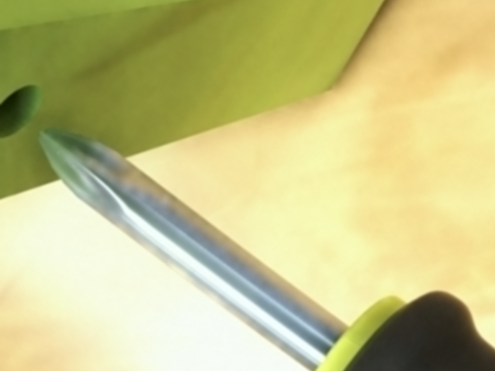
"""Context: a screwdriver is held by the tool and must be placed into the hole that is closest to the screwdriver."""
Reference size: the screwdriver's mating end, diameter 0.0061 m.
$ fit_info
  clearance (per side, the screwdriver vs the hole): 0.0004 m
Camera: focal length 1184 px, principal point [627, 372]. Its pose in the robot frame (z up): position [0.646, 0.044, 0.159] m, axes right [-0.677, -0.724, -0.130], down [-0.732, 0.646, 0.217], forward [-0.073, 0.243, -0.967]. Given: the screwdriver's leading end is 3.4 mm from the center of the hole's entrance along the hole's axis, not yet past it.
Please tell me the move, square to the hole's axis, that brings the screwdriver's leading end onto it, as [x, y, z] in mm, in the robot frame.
[0.0, -0.1, 0.3]
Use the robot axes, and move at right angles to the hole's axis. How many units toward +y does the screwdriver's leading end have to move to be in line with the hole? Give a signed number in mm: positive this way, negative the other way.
0
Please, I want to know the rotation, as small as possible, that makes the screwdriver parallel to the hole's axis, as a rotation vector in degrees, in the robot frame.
[0, -2, -3]
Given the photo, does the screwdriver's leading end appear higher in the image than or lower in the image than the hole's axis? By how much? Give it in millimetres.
0 mm
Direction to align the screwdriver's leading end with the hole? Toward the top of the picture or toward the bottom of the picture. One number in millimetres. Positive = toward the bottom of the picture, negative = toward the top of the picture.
0
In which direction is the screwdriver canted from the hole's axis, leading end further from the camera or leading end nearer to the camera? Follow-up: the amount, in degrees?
Further, 3°
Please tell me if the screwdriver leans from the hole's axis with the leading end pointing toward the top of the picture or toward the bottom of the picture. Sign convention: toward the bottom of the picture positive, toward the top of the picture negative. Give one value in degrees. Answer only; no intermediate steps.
+2
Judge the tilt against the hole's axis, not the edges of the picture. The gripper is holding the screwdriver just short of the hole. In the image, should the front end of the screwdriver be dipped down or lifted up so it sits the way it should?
up
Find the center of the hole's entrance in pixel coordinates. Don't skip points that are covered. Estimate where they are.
[16, 111]
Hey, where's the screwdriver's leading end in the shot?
[43, 133]
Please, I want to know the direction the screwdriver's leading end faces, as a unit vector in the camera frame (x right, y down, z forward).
[-0.80, -0.60, 0.01]
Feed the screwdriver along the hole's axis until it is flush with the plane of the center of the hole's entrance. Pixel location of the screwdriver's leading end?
[17, 112]
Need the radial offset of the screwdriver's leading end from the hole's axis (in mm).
0 mm
